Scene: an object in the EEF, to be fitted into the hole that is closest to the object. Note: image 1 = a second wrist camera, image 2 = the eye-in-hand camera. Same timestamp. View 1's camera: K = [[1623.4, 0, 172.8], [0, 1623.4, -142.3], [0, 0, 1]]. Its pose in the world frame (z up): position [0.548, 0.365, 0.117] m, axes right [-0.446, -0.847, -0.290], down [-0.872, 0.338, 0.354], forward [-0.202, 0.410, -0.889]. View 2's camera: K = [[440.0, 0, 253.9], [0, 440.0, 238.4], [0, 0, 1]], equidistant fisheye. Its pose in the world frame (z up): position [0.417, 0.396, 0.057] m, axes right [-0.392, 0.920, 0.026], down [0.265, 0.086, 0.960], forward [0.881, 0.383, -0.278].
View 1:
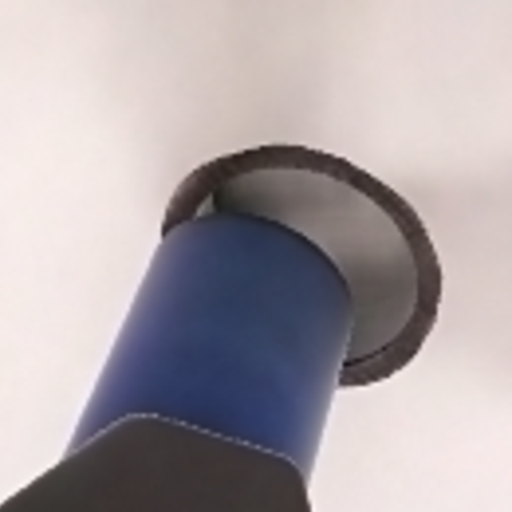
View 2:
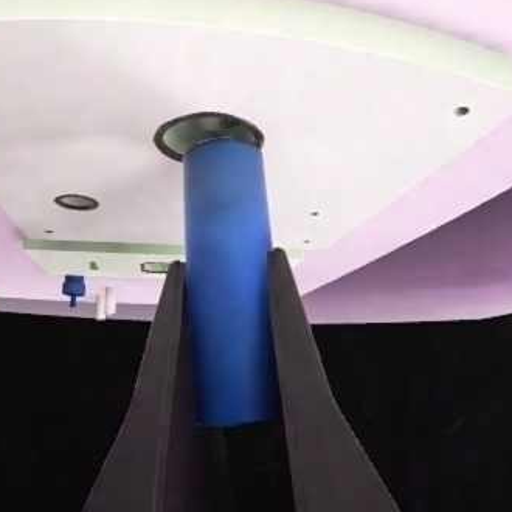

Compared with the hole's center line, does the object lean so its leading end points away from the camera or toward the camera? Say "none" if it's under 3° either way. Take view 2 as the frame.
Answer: Away
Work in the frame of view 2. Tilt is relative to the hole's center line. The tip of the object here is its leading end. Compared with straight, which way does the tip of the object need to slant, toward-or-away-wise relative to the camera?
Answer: Toward the camera
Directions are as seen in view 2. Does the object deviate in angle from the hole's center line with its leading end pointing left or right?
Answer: Left
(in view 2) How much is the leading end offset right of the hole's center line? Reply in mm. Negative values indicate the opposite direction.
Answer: +3
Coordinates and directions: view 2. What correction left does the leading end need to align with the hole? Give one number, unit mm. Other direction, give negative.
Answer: +3
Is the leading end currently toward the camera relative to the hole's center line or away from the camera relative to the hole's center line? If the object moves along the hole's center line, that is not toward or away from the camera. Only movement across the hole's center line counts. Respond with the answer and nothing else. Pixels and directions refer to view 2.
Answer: Away
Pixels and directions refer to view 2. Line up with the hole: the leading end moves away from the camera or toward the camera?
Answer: Toward
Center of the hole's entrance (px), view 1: x=299, y=271
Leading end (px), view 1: x=251, y=293
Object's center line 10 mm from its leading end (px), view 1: x=217, y=387
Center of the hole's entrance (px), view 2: x=208, y=141
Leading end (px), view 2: x=222, y=157
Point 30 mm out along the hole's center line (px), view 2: x=207, y=293
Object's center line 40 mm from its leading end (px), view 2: x=238, y=364
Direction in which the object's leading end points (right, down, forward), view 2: [-0.09, -0.94, 0.34]
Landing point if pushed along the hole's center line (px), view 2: x=222, y=145
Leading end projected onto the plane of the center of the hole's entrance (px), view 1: x=259, y=272
